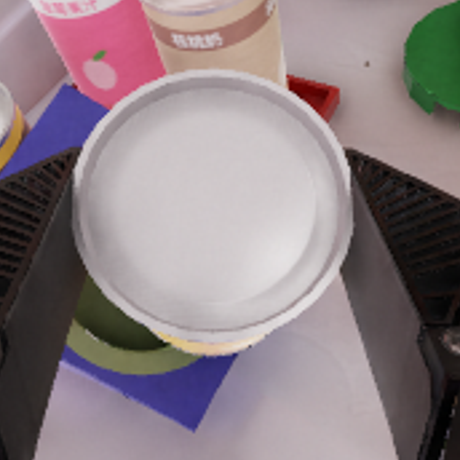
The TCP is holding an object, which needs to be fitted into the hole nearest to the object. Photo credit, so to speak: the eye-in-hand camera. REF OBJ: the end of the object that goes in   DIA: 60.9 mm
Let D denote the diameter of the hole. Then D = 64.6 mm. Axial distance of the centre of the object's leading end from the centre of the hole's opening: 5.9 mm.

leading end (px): [212, 272]
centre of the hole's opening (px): [146, 264]
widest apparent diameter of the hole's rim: 177 px
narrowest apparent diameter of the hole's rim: 172 px
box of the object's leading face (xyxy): [130, 193, 294, 356]
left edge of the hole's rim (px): [55, 262]
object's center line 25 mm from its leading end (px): [213, 258]
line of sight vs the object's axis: 10°
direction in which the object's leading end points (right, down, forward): [-0.05, 0.25, 0.97]
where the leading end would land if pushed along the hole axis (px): [210, 273]
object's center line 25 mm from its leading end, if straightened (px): [225, 264]
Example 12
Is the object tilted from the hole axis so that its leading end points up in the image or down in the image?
down
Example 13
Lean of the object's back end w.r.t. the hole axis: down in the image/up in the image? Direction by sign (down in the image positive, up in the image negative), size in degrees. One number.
-4
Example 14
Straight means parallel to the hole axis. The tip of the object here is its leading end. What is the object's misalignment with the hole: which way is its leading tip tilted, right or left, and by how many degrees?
Right, 9 degrees
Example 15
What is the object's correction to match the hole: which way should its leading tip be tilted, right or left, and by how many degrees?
Left, 9 degrees
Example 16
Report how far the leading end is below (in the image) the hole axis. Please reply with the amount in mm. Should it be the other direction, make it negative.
3.0
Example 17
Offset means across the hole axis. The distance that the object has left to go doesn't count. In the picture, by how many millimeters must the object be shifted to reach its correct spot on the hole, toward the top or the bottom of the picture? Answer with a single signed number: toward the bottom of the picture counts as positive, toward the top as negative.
-3.0 mm
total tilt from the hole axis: 10°
